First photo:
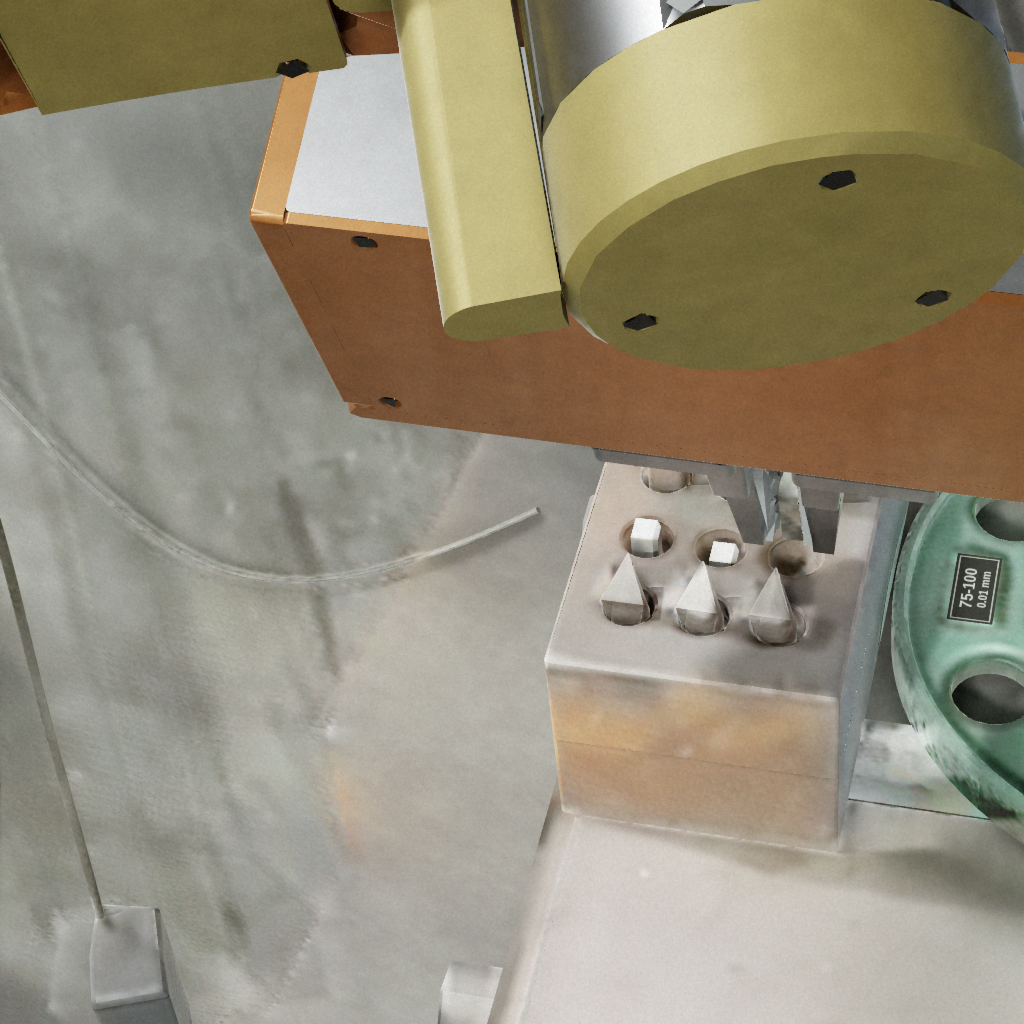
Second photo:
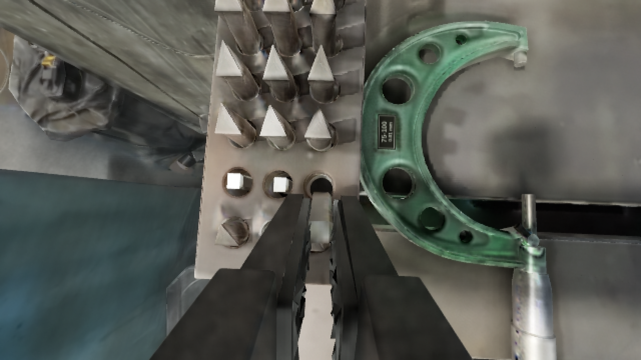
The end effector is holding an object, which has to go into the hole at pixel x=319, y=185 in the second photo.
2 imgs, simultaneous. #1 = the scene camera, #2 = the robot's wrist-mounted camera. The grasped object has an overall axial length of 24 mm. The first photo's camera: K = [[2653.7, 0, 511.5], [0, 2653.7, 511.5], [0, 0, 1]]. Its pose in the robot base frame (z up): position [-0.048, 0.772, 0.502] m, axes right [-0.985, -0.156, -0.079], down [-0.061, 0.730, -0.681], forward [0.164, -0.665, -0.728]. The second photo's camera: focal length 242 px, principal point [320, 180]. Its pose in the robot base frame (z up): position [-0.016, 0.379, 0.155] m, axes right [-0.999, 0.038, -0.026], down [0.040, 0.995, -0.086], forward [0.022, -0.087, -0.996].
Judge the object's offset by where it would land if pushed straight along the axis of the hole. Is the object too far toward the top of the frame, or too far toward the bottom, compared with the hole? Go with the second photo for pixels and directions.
Too far toward the bottom
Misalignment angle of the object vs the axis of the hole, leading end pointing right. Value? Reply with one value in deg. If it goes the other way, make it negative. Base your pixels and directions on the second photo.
0
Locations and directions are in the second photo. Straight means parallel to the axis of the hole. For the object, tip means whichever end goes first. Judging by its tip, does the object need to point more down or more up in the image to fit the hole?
down
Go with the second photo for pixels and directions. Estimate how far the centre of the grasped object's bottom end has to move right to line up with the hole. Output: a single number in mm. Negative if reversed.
-1.4
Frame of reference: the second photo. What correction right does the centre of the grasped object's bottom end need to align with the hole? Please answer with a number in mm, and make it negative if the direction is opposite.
-1.4
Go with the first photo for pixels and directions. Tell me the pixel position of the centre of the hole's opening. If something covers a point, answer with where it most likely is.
[795, 555]
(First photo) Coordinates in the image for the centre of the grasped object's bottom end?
[798, 527]
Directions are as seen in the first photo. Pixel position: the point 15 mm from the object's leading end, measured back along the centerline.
[795, 500]
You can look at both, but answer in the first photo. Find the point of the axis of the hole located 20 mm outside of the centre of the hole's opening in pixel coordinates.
[795, 494]
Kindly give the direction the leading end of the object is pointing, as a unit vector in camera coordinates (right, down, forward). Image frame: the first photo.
[0.14, 0.39, 0.91]
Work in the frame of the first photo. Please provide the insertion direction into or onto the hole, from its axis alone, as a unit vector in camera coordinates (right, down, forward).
[0.08, 0.68, 0.73]
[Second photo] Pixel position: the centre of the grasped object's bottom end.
[322, 200]
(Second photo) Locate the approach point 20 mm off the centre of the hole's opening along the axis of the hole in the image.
[317, 182]
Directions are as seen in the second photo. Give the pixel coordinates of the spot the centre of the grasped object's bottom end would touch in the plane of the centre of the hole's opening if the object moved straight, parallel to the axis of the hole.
[322, 200]
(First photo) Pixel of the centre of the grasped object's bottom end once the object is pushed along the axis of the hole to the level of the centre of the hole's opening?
[798, 575]
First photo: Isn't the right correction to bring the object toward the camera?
No
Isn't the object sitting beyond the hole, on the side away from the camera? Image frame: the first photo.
No
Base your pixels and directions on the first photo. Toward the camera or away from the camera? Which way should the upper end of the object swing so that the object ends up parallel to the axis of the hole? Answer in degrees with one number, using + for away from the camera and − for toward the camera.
20
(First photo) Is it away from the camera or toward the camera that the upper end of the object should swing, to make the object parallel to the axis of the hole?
away
